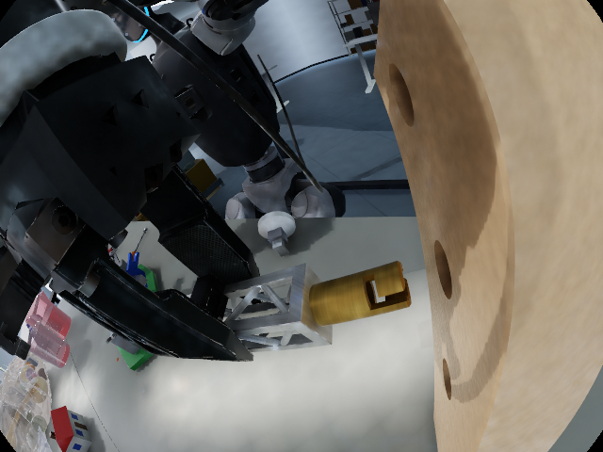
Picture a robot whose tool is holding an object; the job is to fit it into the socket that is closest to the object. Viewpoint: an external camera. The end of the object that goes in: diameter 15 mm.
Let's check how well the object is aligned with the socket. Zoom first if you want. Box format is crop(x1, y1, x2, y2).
crop(260, 120, 540, 400)
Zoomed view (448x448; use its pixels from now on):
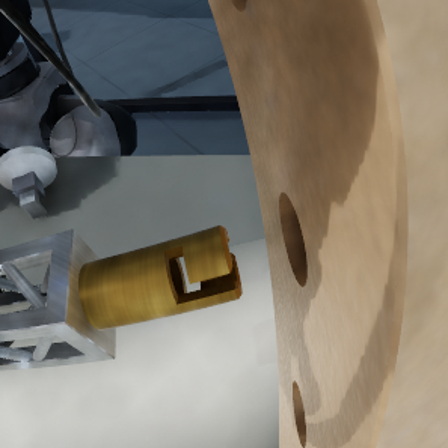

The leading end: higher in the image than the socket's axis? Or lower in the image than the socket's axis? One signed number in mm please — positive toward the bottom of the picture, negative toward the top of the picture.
1.1

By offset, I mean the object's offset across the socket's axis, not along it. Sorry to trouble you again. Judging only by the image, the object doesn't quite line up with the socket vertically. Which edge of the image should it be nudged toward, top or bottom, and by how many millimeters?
Top, 1.1 mm

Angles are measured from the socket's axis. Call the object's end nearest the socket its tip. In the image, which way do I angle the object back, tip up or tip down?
Tip down

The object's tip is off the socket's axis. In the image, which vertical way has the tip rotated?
Up

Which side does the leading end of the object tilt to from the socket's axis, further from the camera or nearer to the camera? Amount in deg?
7° nearer
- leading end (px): (233, 260)
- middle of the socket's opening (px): (292, 239)
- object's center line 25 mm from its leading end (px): (116, 291)
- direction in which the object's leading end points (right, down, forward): [0.86, -0.32, -0.39]
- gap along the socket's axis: 11.9 mm
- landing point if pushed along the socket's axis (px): (292, 245)
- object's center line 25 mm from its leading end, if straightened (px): (110, 286)
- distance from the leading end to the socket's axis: 2.0 mm
